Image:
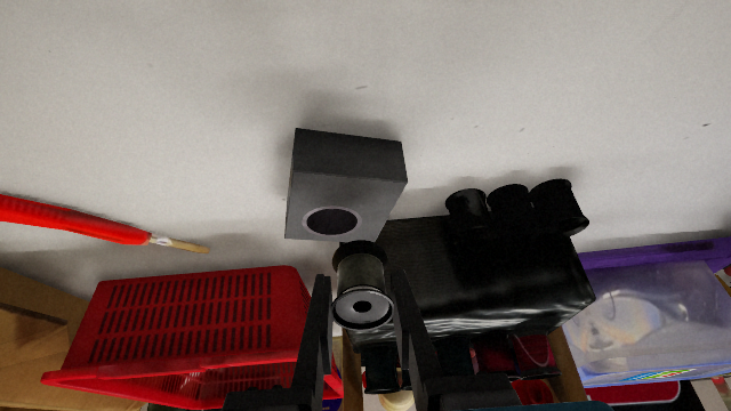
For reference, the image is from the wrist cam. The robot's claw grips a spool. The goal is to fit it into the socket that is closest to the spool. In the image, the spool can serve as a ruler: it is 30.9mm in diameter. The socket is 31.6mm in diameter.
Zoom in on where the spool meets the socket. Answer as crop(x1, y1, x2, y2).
crop(230, 140, 430, 340)
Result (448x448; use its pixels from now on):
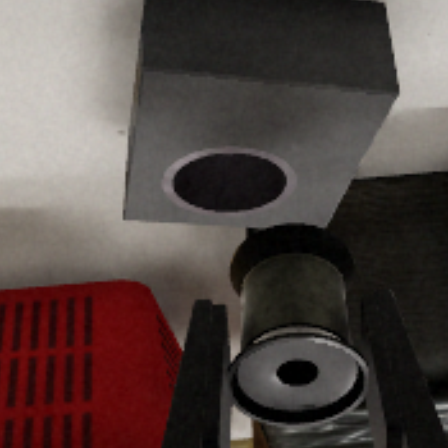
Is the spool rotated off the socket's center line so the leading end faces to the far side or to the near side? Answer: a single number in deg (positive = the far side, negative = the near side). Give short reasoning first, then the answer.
If it were straight, the spool would be seen about 65° from end-on
It's seen about 46° from end-on
Its tail end leans 65 - 46 = 19° to the near side, so its leading end points to the far side
=> 19
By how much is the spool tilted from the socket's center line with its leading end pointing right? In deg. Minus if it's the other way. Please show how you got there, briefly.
Leading end at (292, 269)
30 mm back along its center line: (297, 369)
If it were straight, that would be at (299, 390)
The difference has a component of 3.1 px left
At about 4.49 px/mm, that's 3.1 / 4.49 = 0.7 mm
Its tail end leans asin(0.7 / 30) = 1° that way, so its leading end points right
=> 1
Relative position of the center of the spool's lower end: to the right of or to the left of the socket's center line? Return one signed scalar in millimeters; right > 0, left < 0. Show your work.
Leading end at (292, 269), socket at (229, 184)
Gap along the axis ≈ 31.5 mm
Pushed straight in, it lands at (285, 162)
Its miss has a component of 56.4 px right
Scale that way ≈ 3.66 px/mm
Offset = 56.4 / 3.66 = 15.4 mm
=> 15.4
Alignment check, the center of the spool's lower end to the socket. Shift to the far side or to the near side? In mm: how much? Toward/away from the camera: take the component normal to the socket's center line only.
far side, 10.0 mm
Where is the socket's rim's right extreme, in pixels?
(286, 181)
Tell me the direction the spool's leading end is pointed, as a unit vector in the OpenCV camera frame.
[-0.05, -0.60, 0.80]
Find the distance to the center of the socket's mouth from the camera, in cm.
22.7 cm
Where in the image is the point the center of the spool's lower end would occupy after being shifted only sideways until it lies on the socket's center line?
(231, 289)
